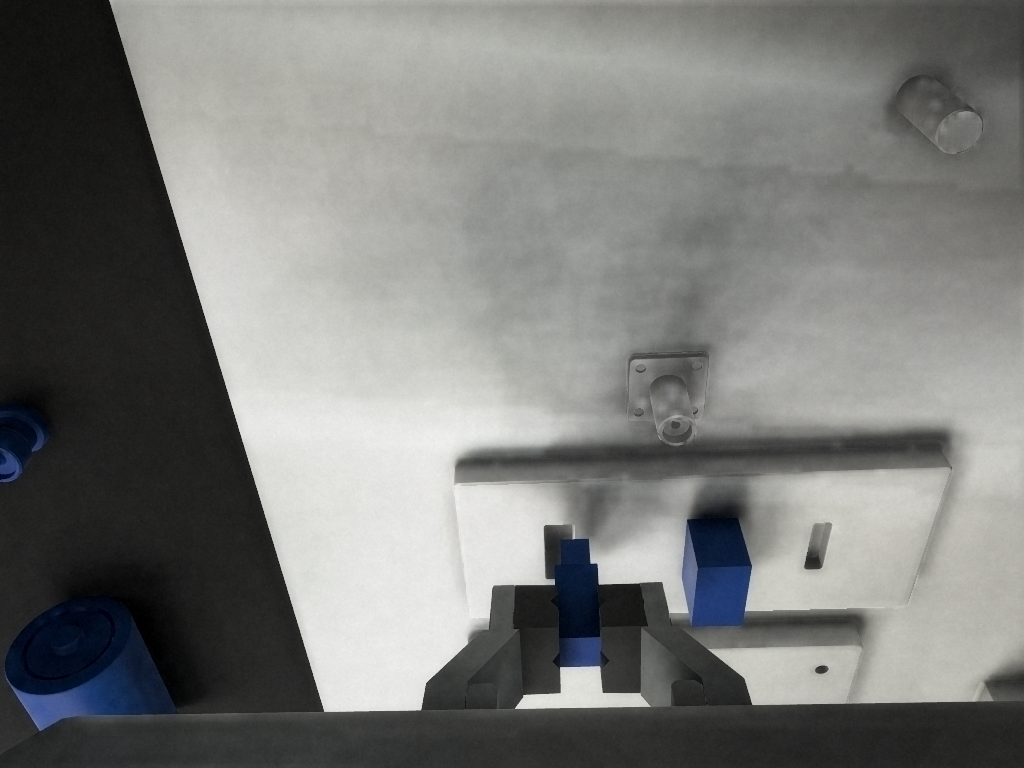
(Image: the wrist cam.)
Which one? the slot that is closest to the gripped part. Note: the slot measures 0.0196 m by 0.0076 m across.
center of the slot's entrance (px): (559, 552)
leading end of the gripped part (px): (575, 566)
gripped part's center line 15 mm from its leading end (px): (578, 615)
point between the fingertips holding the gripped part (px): (577, 604)
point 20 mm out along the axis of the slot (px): (563, 616)
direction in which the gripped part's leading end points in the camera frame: [0.02, -0.56, 0.82]
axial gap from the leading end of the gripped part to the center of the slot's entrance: 8 mm
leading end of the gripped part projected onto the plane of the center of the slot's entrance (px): (573, 541)

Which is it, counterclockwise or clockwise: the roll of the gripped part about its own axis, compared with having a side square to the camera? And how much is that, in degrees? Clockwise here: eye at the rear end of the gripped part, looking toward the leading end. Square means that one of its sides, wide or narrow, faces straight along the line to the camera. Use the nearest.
0°

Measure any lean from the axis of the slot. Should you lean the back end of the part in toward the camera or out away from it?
away

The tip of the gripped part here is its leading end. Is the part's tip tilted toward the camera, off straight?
No.

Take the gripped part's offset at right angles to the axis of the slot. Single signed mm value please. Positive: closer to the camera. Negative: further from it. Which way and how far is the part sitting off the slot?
4

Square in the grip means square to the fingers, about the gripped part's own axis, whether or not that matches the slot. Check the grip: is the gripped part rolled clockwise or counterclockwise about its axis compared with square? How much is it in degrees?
counterclockwise, 1°
